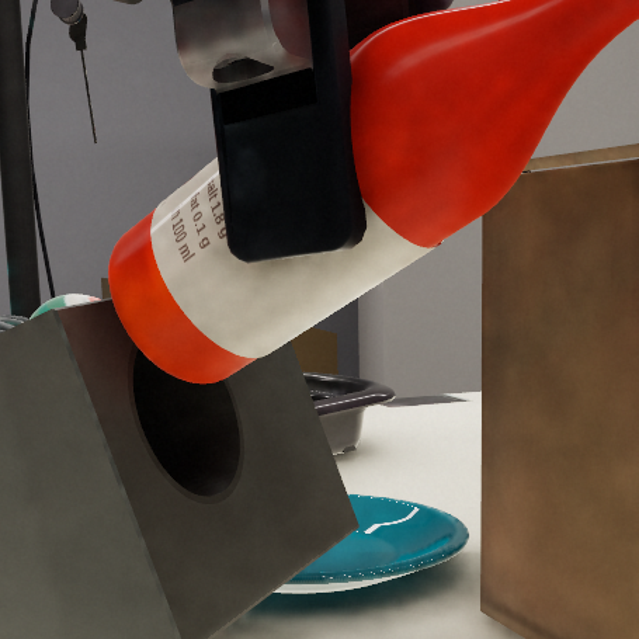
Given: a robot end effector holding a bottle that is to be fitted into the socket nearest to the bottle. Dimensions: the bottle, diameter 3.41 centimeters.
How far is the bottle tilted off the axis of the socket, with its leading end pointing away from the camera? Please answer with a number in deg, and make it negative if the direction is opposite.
4
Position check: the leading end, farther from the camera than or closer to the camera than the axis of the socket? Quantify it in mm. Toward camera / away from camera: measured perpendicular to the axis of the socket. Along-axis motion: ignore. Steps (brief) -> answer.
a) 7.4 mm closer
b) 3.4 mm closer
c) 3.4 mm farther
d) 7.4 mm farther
Leading end at [166, 314], socket at [189, 411]
Gap along the axis ≈ 5.7 mm
Pushed straight in, it lands at [144, 324]
Its miss has a component of 9.2 px closer to the camera
Scale that way ≈ 2.73 px/mm
Offset = 9.2 / 2.73 = 3.4 mm
So: b
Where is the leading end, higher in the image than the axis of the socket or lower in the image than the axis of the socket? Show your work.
Leading end at [166, 314], socket at [189, 411]
Gap along the axis ≈ 5.7 mm
Pushed straight in, it lands at [144, 324]
Its miss has a component of 98.5 px up in the image
Scale that way ≈ 5.08 px/mm
Offset = 98.5 / 5.08 = 19.4 mm
So: higher
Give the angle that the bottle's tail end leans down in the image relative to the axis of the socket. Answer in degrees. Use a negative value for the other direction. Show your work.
Leading end at [166, 314]
50 mm back along its center line: [369, 167]
If it were straight, that would be at [398, 212]
The difference has a component of 51.8 px up in the image
At about 6.03 px/mm, that's 51.8 / 6.03 = 8.6 mm
Its tail end leans asin(8.6 / 50) = 10° that way, so its leading end points down in the image
So: -10
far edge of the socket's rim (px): [229, 392]
